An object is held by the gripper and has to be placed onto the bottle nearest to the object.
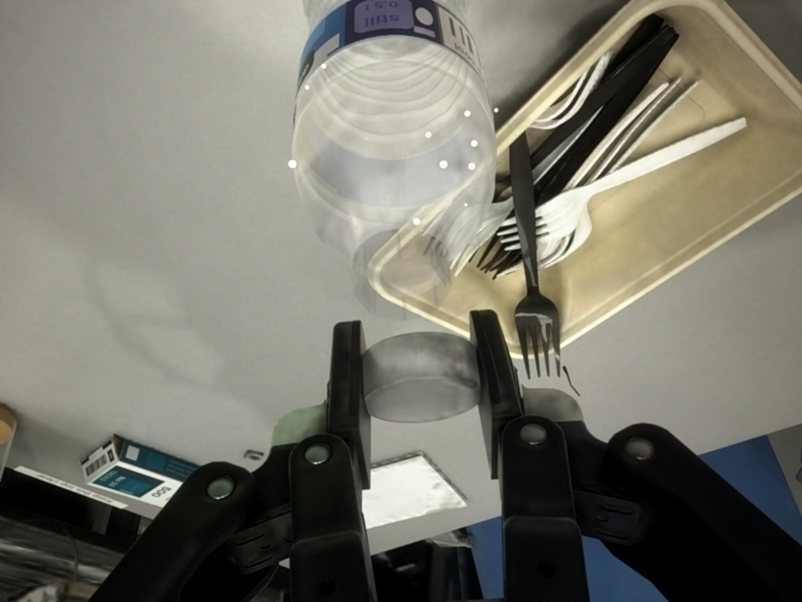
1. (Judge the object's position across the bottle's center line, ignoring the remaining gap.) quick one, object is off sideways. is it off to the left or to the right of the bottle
to the right

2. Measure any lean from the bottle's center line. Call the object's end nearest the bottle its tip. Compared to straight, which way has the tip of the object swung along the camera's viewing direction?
Toward the camera

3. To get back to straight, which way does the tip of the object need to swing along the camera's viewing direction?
Away from the camera

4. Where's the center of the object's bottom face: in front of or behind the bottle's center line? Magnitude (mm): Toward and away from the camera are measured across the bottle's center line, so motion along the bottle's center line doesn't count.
12.3 mm behind

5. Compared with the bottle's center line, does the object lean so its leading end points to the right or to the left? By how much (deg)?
1 deg left
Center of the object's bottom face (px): (418, 357)
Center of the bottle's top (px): (402, 290)
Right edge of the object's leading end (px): (477, 352)
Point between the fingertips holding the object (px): (417, 342)
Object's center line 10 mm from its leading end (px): (422, 395)
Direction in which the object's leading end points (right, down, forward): [-0.07, -0.86, 0.51]
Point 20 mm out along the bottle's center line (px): (405, 356)

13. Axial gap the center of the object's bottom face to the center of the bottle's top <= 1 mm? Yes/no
No
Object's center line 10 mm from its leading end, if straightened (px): (420, 391)
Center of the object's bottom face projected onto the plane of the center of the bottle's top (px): (415, 321)
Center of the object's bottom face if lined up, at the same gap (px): (404, 327)
